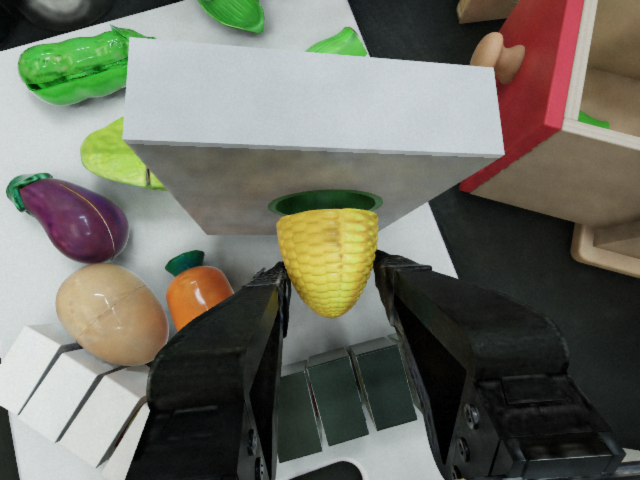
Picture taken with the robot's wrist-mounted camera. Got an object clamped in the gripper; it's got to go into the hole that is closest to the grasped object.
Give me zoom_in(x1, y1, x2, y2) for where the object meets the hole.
zoom_in(210, 150, 430, 370)
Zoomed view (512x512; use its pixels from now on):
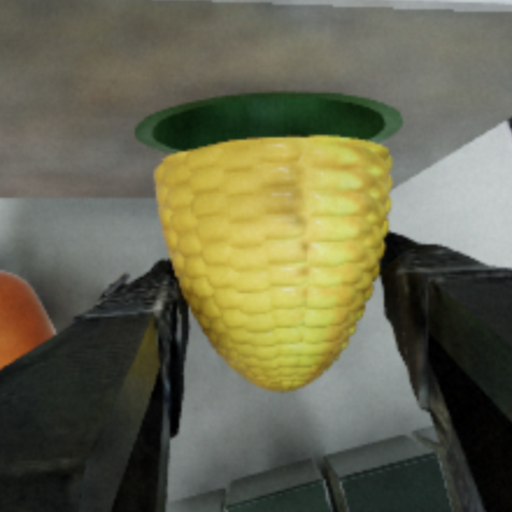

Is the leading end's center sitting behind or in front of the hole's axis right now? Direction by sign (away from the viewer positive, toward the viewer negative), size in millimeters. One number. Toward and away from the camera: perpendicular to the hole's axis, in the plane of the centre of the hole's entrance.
-5.4

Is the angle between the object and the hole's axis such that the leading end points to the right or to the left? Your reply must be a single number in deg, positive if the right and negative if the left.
-1.1
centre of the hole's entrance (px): [268, 132]
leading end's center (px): [272, 164]
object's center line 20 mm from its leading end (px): [278, 280]
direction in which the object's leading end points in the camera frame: [-0.05, -0.98, 0.17]
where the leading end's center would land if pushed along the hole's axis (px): [271, 123]
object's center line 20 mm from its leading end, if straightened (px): [276, 280]
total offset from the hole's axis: 5.4 mm
